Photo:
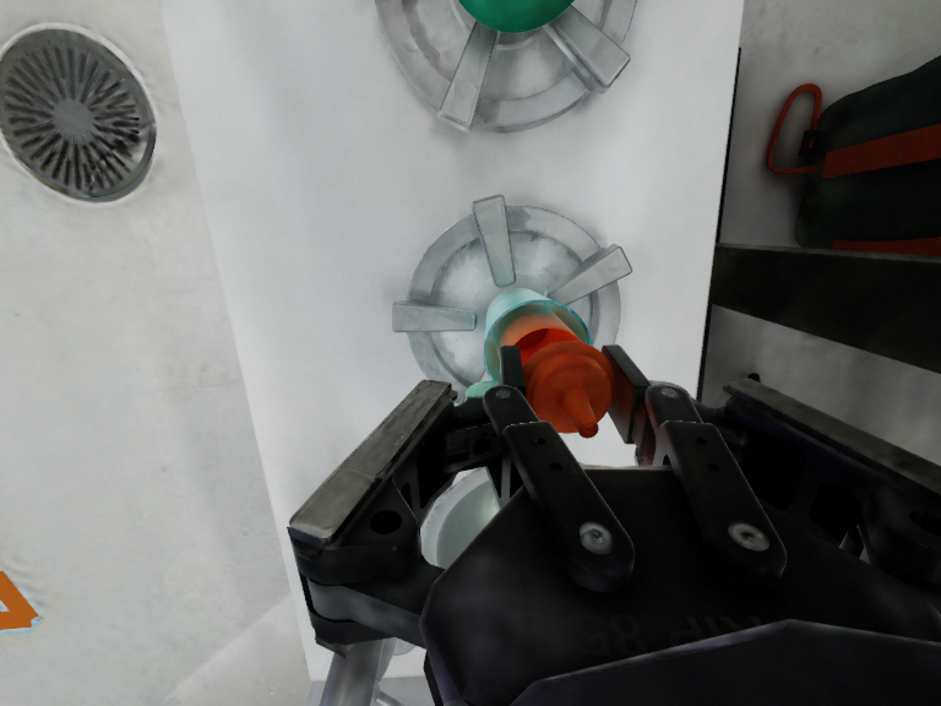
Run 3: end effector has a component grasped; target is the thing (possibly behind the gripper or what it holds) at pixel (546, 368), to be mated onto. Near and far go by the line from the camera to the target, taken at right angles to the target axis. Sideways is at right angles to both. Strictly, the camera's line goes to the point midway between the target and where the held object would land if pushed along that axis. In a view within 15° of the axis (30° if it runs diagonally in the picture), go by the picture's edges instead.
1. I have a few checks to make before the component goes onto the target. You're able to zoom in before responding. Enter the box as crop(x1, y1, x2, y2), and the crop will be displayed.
crop(490, 280, 650, 440)
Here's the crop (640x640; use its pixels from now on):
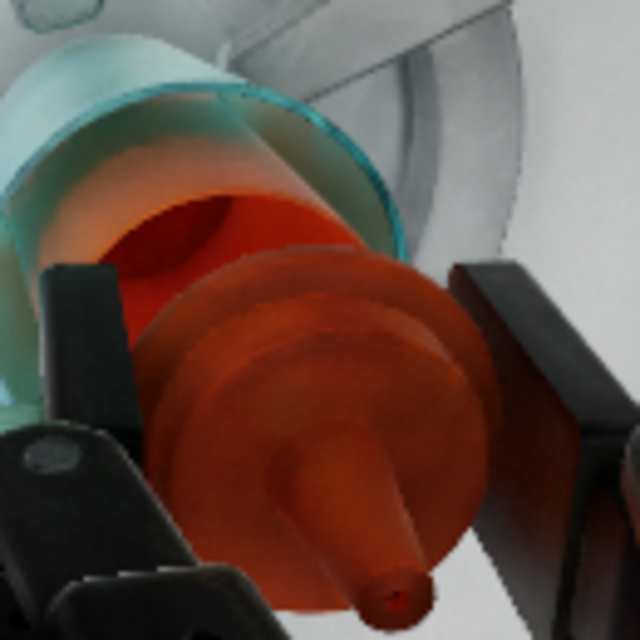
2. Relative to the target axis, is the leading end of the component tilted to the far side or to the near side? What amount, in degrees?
5 degrees to the near side
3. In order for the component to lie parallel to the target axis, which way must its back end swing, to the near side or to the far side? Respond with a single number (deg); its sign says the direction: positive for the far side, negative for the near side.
-5
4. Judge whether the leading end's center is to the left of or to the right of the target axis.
Right
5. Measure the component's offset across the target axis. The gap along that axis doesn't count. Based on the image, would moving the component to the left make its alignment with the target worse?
No
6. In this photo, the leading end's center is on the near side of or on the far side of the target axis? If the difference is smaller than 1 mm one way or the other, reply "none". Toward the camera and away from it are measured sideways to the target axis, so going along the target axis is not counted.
Far side
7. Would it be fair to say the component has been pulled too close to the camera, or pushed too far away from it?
pushed
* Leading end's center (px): (299, 423)
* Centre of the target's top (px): (228, 354)
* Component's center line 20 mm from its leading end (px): (360, 533)
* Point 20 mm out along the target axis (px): (270, 428)
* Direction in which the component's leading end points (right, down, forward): [-0.04, -0.38, 0.93]
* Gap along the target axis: 18 mm
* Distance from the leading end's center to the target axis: 3 mm
